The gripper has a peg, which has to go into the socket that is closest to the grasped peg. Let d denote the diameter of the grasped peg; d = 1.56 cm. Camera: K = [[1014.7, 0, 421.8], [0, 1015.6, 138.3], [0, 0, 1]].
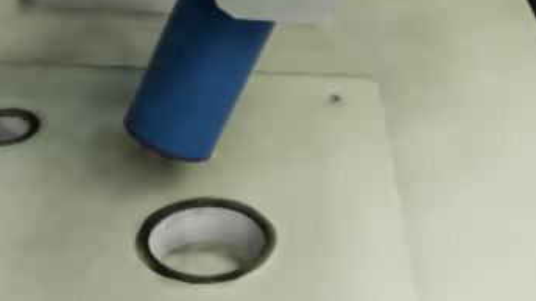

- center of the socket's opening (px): [207, 237]
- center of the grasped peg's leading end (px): [167, 138]
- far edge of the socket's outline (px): [205, 203]
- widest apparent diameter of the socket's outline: 116 px
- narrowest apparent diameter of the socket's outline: 71 px
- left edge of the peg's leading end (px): [121, 121]
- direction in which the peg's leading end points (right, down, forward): [-0.47, 0.83, 0.29]
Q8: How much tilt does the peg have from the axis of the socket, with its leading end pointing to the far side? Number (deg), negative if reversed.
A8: -8
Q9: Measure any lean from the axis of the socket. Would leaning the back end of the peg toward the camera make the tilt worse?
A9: No
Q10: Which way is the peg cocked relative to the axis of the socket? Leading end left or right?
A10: left
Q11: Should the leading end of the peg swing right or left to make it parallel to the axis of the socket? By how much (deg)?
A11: right, 24°
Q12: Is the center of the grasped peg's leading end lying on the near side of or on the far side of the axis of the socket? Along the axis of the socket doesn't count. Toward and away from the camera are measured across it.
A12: far side
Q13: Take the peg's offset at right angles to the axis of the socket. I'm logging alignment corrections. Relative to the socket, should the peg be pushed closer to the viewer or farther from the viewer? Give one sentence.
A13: It should be pushed closer to the viewer.
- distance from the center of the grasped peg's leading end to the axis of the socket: 14.5 mm
